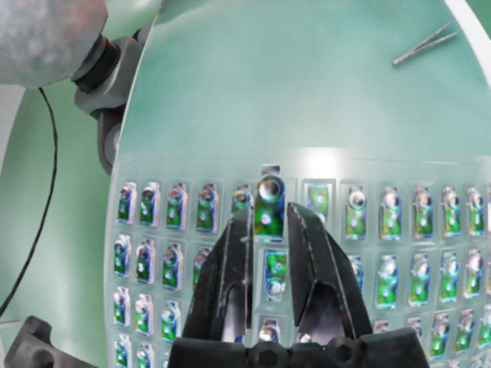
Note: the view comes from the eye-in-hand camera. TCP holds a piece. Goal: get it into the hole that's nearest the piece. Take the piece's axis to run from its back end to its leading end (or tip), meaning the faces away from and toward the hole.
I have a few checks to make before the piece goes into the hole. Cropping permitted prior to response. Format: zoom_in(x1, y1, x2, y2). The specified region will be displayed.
zoom_in(220, 160, 340, 280)
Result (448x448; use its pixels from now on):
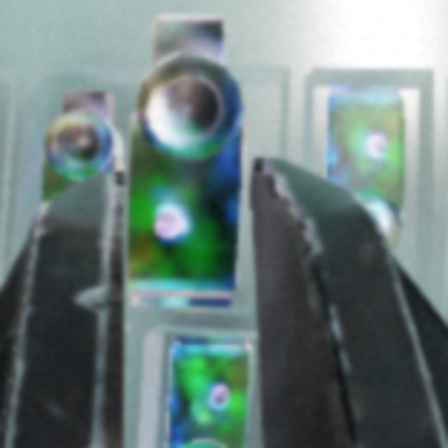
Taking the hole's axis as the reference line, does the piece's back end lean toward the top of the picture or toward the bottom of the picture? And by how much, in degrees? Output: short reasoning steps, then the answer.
Leading end at [183, 153]
10 mm back along its center line: [189, 169]
If it were straight, that would be at [170, 141]
The difference has a component of 28.6 px toward the bottom of the picture
At about 9.11 px/mm, that's 28.6 / 9.11 = 3.1 mm
Its back end leans asin(3.1 / 10) = 18° that way, so its leading end points toward the top of the picture
So: Down, 18 degrees
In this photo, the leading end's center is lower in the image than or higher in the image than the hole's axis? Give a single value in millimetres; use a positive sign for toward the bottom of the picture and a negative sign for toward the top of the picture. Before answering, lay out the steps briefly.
Leading end at [183, 153], hole at [219, 188]
Gap along the axis ≈ 39.9 mm
Pushed straight in, it lands at [218, 187]
Its miss has a component of 1.0 px toward the top of the picture
Scale that way ≈ 6.13 px/mm
Offset = 1.0 / 6.13 = 0.2 mm
So: -0.2
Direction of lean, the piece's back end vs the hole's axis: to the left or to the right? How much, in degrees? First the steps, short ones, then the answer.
Leading end at [183, 153]
10 mm back along its center line: [189, 169]
If it were straight, that would be at [170, 141]
The difference has a component of 17.2 px to the right
At about 9.1 px/mm, that's 17.2 / 9.1 = 1.9 mm
Its back end leans asin(1.9 / 10) = 11° that way, so its leading end points to the left
So: Right, 11 degrees
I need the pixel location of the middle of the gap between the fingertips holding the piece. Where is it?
[183, 175]
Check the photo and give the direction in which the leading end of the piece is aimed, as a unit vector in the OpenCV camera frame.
[0.04, -0.11, 0.99]
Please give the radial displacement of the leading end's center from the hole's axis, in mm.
0.3 mm
